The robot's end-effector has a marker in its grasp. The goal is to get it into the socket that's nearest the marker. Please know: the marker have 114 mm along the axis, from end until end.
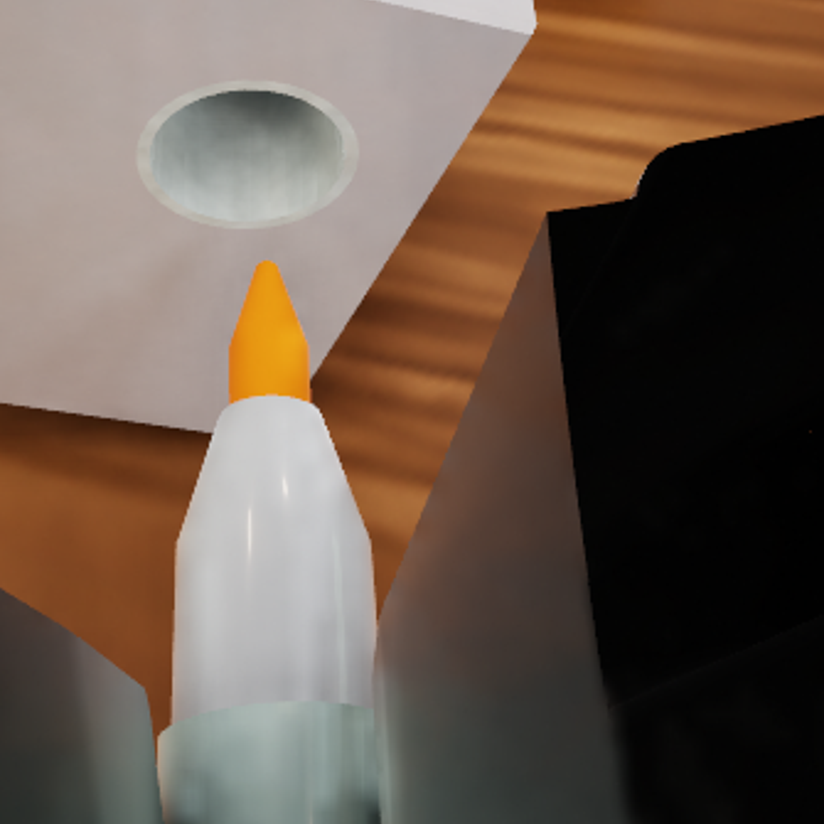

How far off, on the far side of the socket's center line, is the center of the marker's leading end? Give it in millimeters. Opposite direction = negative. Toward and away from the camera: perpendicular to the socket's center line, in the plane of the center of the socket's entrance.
-1.7
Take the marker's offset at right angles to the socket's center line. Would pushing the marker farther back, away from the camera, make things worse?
No
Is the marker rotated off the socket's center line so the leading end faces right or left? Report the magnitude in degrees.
0 deg
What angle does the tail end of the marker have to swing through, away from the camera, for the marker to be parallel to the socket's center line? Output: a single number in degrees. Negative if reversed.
-9
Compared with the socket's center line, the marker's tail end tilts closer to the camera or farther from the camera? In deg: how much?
9 deg farther
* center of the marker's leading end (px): (266, 259)
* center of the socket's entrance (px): (247, 159)
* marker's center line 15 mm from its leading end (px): (271, 518)
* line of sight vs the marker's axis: 63 deg
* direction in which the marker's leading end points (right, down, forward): [-0.01, -0.89, 0.45]
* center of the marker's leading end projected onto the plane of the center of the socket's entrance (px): (263, 140)
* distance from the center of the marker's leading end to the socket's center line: 1.9 mm
